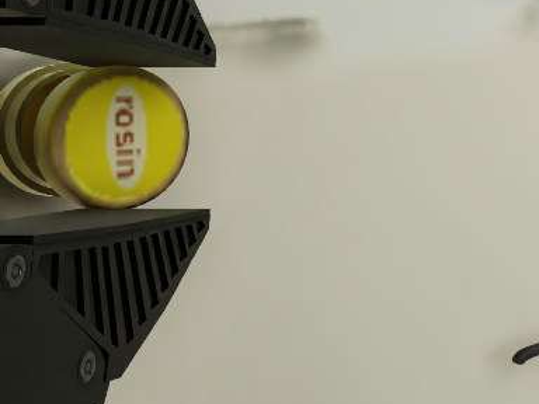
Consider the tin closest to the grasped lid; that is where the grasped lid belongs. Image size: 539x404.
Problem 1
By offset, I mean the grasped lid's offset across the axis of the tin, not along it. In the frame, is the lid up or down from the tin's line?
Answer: It's down from the line in the frame.
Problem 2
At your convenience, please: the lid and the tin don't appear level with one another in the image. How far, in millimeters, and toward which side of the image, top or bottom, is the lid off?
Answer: Toward the bottom, 2.2 mm
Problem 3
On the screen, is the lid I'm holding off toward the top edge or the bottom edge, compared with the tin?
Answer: bottom
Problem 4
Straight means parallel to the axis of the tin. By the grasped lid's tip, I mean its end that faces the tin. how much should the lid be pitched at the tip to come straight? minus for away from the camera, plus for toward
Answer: -3°
